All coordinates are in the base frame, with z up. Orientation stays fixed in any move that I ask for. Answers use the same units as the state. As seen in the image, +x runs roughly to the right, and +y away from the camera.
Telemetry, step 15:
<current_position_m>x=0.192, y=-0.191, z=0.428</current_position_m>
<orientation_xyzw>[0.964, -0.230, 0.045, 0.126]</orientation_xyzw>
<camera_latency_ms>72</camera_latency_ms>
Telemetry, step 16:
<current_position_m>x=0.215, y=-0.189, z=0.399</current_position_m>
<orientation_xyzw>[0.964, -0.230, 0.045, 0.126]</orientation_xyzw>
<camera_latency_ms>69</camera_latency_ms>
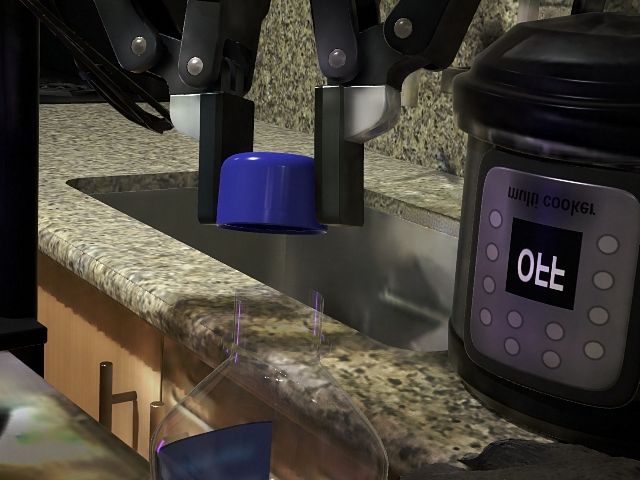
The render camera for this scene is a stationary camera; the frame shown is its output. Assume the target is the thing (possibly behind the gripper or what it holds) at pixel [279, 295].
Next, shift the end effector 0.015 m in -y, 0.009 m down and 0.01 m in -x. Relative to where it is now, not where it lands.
x=-0.010, y=-0.015, z=-0.009
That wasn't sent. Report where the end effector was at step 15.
x=0.192, y=-0.191, z=0.428
